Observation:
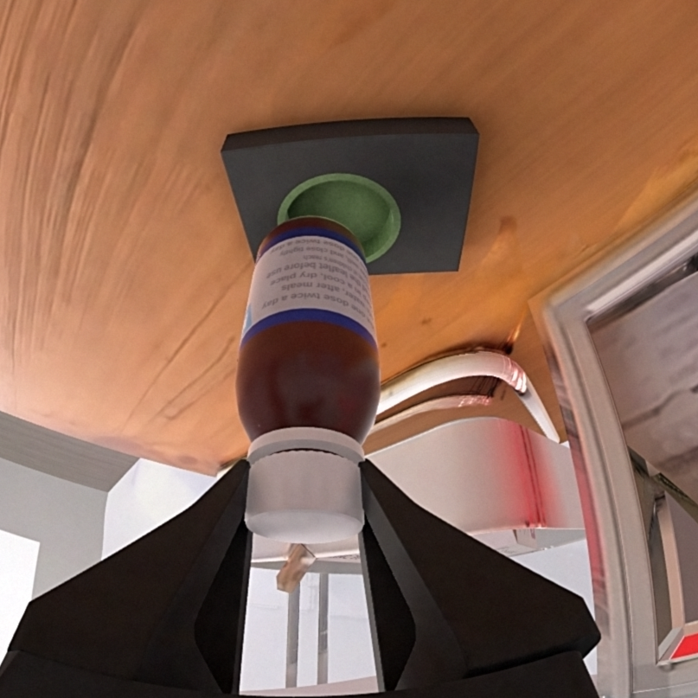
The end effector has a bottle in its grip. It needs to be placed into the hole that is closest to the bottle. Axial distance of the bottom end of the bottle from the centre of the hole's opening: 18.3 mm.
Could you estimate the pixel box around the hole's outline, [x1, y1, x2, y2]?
[285, 180, 393, 263]
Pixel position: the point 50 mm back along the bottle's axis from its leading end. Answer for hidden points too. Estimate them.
x=308, y=346
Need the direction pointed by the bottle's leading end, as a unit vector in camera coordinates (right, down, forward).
[0.01, -0.72, 0.69]
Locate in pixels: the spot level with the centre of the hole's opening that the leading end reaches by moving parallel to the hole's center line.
x=312, y=230
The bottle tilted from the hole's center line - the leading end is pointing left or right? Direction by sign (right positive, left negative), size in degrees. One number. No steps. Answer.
-1
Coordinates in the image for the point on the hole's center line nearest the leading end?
x=340, y=253
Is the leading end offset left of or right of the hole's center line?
Left
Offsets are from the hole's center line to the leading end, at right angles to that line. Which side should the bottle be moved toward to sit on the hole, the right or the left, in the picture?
right
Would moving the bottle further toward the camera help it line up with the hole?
Yes
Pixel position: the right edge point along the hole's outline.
x=393, y=226
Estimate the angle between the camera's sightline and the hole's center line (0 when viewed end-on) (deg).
39 degrees
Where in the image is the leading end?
x=311, y=258
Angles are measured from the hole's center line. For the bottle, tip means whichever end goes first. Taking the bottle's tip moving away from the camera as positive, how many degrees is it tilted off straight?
8°
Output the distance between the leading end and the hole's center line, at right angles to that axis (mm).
12 mm
